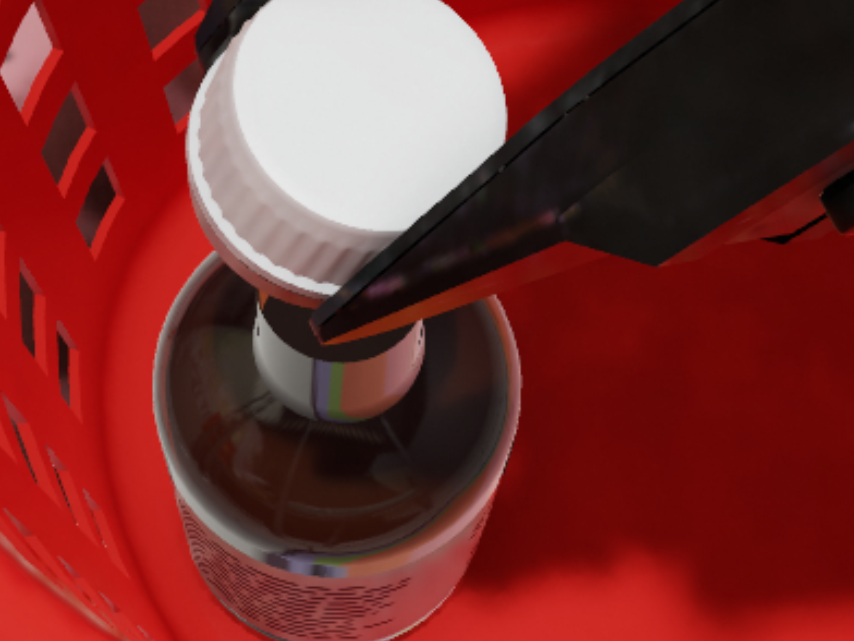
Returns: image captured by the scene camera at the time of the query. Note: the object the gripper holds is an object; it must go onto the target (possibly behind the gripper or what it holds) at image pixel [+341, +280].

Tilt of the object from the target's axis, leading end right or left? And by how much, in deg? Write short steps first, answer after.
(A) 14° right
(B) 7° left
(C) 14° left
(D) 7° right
Leading end at (320, 184)
10 mm back along its center line: (353, 129)
If it were straight, that would be at (321, 130)
The difference has a component of 32.3 px right
At about 13.68 px/mm, that's 32.3 / 13.68 = 2.4 mm
Its upper end leans asin(2.4 / 10) = 14° that way, so its leading end points left
Answer: C
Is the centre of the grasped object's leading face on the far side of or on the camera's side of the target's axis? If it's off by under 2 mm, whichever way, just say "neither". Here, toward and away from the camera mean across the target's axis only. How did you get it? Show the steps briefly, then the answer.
Leading end at (320, 184), target at (341, 280)
Gap along the axis ≈ 11.7 mm
Pushed straight on, it lands at (319, 239)
Its miss has a component of 39.7 px away from the camera
Scale that way ≈ 11.27 px/mm
Offset = 39.7 / 11.27 = 3.5 mm
Answer: far side
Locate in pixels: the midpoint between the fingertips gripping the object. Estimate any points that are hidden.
(271, 201)
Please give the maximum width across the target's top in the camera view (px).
175 px
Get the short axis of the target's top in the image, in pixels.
162 px
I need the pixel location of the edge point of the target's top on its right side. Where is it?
(429, 282)
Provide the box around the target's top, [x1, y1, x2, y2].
[253, 199, 428, 363]
